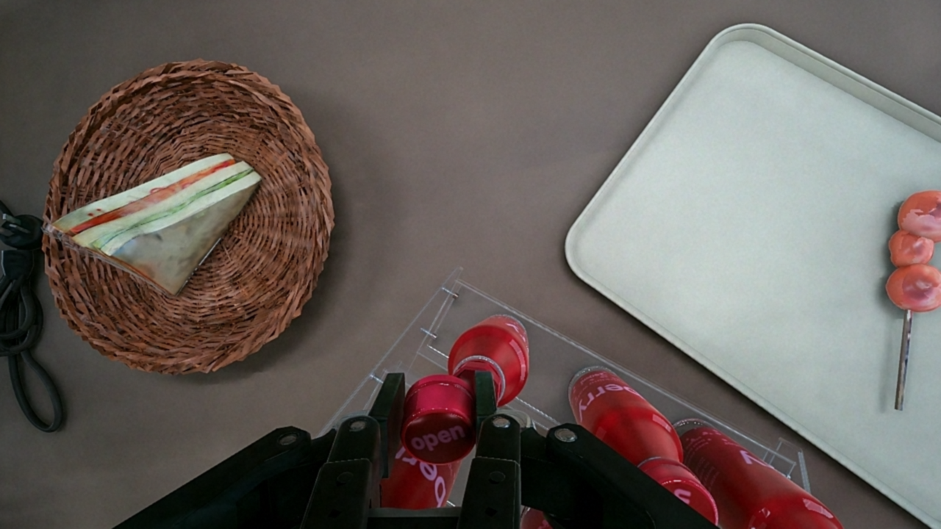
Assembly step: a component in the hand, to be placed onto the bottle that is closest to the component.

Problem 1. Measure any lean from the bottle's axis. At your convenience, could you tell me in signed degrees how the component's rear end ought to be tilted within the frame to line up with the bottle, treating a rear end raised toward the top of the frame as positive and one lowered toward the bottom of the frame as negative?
+26.8°

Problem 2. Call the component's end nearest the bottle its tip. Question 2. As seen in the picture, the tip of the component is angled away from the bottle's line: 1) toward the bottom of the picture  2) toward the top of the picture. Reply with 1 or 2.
2

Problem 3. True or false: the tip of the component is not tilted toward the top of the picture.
False

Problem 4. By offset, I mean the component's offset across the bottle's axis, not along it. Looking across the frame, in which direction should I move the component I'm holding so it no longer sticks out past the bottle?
To the right.

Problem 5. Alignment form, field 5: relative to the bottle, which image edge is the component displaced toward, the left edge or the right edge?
Left edge

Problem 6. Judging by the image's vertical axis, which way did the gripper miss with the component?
Down

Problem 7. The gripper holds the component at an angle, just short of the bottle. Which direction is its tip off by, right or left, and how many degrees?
Left, 9.0 degrees
